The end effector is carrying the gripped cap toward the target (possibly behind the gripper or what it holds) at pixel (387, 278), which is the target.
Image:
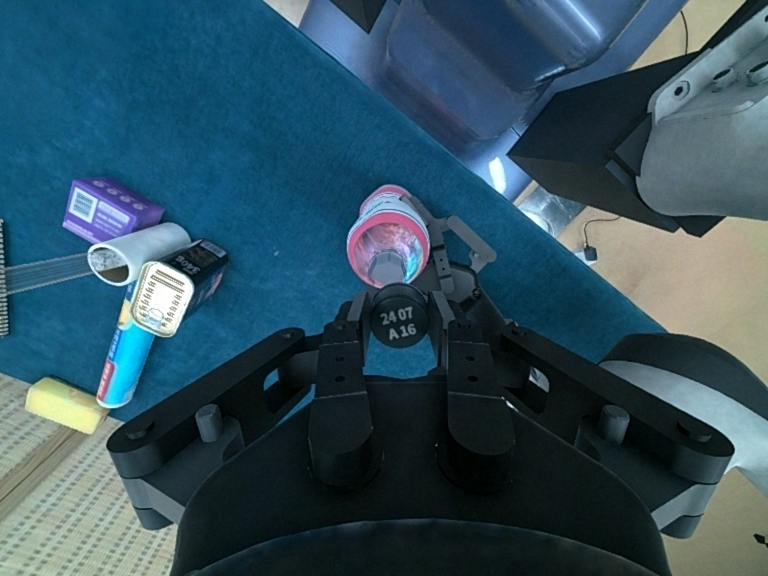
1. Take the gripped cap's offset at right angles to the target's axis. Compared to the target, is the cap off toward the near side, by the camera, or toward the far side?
Toward the far side, 4.5 mm.

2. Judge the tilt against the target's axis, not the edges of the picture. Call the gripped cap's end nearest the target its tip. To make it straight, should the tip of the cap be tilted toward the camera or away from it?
The tip should be tilted 7° toward the camera.

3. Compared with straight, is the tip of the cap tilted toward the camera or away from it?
The tip is tilted 7° away from the camera.

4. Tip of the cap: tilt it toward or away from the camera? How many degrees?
Toward, 7°

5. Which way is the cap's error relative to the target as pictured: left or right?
Right
